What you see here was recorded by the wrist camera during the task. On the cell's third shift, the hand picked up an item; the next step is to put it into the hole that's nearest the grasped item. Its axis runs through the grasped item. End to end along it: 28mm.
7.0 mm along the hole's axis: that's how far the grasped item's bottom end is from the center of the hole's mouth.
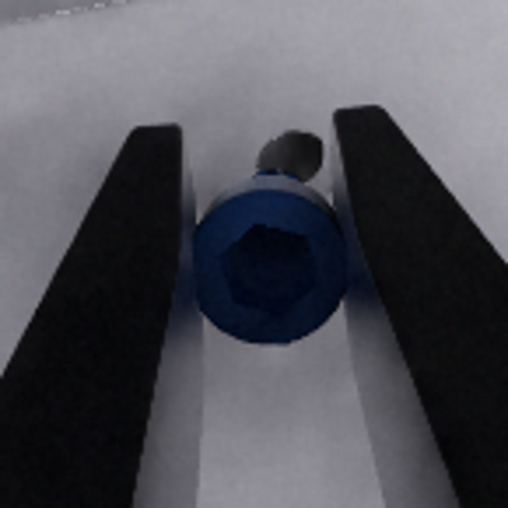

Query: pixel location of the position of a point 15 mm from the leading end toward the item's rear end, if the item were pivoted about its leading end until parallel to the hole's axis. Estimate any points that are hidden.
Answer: (281, 239)

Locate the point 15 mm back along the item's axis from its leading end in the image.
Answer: (271, 235)

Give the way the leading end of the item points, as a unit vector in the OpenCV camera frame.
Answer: [0.09, -0.03, 1.00]

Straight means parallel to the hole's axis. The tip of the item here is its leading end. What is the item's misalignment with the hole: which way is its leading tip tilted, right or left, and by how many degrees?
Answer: Right, 4 degrees

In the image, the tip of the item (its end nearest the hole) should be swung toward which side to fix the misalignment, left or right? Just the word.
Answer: left

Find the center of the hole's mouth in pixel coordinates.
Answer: (296, 170)

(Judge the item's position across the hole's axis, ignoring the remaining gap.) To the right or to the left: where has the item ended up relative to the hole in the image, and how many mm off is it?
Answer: To the left, 2.7 mm

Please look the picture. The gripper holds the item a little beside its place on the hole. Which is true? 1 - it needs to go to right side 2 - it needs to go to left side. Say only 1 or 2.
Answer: 1

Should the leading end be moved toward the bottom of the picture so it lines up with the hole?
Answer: No

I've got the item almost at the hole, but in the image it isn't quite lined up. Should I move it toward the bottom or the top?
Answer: top

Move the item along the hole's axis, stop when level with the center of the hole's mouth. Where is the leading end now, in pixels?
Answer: (272, 193)

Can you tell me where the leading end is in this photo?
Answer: (274, 206)

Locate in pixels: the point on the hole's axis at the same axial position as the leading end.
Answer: (300, 181)

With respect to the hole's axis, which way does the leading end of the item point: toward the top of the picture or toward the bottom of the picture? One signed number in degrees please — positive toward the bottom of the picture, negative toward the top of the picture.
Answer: 1

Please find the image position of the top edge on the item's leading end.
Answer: (275, 168)

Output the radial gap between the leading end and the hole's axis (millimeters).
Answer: 3.8

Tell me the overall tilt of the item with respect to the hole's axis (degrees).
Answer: 4
